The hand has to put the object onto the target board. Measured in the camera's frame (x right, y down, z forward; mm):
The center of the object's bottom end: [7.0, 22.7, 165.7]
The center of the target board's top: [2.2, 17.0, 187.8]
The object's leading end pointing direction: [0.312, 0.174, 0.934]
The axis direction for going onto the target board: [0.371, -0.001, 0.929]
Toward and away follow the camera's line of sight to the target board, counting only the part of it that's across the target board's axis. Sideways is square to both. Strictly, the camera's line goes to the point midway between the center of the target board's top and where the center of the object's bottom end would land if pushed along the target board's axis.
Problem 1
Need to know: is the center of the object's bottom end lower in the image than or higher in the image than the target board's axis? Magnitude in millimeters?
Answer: 9 mm lower
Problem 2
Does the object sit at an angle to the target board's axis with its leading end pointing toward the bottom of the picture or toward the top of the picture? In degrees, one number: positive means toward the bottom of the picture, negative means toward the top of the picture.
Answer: 8.6
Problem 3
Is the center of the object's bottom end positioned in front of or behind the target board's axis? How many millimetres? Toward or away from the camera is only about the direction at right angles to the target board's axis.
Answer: 10 mm in front
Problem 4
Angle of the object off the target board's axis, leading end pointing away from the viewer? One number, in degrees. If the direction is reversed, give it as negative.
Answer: 6.3
